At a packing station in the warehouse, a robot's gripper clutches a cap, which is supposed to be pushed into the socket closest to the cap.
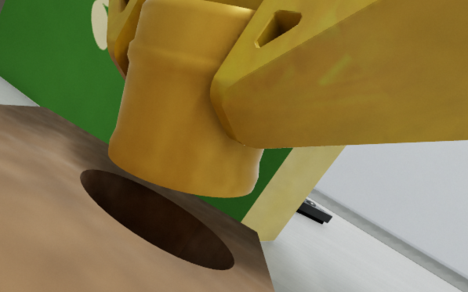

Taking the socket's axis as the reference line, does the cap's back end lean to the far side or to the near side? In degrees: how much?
near side, 8.5°
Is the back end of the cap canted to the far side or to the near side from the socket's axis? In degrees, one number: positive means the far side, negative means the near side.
-8.5
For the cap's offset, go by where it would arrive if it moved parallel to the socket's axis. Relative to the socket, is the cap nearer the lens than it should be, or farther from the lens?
Farther
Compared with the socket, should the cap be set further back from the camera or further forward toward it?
Further forward
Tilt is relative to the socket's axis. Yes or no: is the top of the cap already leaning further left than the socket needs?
yes
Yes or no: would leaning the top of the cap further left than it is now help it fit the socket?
no
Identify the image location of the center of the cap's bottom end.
(179, 166)
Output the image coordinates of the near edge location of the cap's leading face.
(169, 188)
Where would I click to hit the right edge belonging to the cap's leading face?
(254, 187)
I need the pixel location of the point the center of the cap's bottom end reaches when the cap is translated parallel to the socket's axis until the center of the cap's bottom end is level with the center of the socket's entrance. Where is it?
(157, 202)
